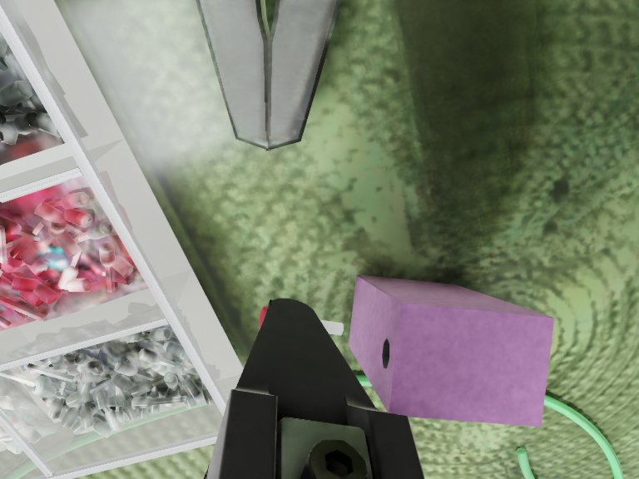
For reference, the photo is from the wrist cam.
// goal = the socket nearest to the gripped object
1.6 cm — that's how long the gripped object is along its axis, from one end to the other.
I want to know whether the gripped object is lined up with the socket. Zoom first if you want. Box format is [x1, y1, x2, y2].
[200, 190, 420, 410]
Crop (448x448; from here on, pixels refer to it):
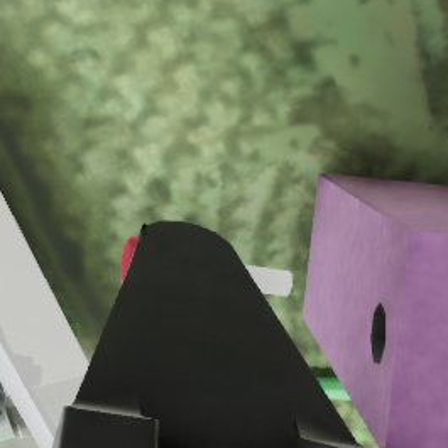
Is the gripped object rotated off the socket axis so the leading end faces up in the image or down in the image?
down
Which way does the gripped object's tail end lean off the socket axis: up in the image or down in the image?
up
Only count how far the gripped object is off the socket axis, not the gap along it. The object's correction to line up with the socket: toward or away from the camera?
Toward
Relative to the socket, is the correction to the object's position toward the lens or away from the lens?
Toward the lens
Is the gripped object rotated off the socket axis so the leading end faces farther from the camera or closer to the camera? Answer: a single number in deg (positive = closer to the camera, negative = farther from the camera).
-12
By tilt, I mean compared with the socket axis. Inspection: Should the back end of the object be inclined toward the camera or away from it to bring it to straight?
The back end should be inclined 12° away from the camera.
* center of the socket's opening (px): (378, 333)
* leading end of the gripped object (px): (289, 285)
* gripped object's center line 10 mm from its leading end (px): (184, 270)
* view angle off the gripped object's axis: 70°
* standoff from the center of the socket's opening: 8.1 mm
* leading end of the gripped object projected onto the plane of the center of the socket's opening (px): (375, 293)
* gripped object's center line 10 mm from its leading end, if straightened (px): (180, 275)
